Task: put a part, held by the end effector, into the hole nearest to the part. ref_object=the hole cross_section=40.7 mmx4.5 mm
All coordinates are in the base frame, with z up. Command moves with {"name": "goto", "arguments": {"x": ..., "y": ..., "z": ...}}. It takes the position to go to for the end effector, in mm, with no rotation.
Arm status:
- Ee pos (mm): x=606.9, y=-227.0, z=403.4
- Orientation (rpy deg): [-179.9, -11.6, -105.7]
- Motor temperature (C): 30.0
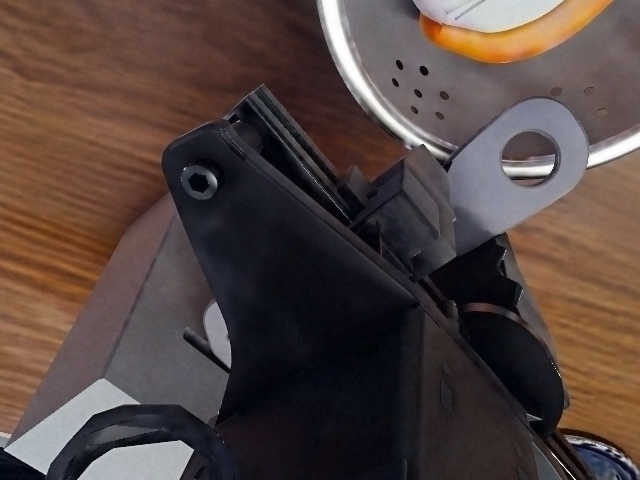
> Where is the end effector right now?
x=606.9, y=-227.0, z=403.4
